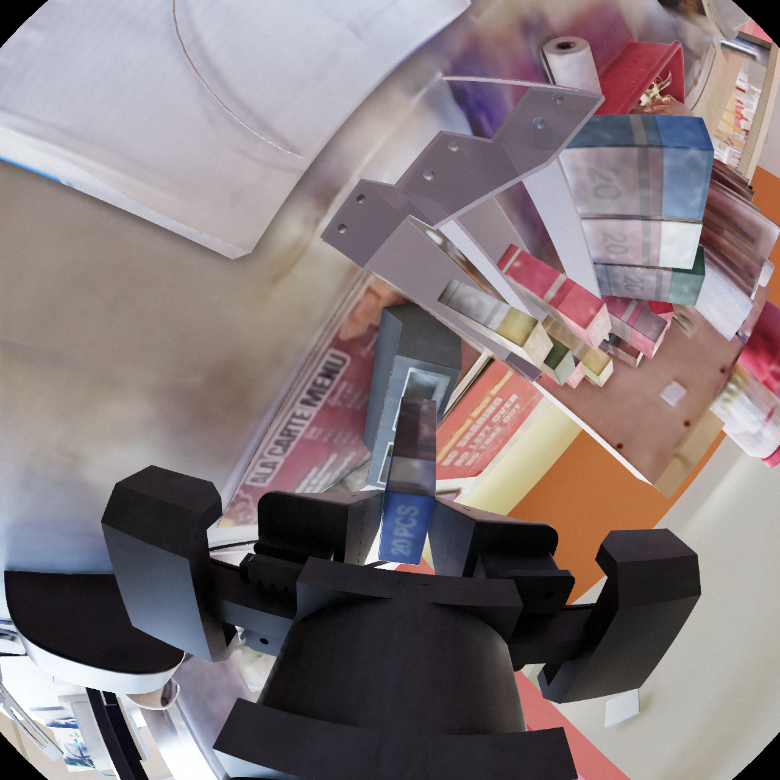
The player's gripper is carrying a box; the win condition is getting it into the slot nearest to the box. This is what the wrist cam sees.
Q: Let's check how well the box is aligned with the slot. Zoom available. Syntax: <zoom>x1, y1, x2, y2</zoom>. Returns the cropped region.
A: <zoom>240, 330, 520, 610</zoom>
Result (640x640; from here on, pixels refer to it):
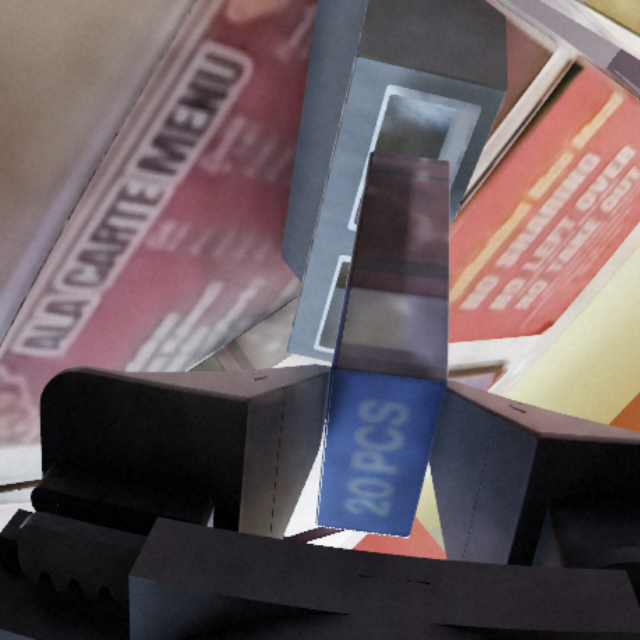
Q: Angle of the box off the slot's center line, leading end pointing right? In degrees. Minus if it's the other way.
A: -1.0
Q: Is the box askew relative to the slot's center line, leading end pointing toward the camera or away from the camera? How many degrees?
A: 14.3° away
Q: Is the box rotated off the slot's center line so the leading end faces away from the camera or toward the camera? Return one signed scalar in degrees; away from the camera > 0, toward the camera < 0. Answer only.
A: 14.3
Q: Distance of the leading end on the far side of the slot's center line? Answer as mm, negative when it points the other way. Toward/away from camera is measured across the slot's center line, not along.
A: 8.7
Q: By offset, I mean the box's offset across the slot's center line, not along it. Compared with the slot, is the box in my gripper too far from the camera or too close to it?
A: It's too far from the camera.
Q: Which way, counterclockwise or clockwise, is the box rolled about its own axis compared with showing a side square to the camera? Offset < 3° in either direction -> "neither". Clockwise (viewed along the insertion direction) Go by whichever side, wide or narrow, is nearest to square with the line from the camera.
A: neither
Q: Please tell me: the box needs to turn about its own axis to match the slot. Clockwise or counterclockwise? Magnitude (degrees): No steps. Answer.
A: 7.3° clockwise
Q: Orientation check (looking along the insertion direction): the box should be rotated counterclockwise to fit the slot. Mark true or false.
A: False
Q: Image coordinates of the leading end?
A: [398, 236]
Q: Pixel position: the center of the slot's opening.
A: [409, 172]
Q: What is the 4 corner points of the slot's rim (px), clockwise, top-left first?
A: [390, 93], [475, 113], [425, 240], [352, 223]
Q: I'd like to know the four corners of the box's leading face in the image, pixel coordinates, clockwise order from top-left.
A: [369, 150], [450, 160], [423, 311], [352, 302]
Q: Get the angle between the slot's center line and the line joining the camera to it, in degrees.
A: 44.6
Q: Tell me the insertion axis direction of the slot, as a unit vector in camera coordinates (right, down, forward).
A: [0.14, -0.66, 0.73]
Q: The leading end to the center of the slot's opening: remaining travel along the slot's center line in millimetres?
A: 18.0 mm
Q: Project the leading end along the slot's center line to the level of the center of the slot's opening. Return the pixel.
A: [404, 192]
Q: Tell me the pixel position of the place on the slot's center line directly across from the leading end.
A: [404, 216]
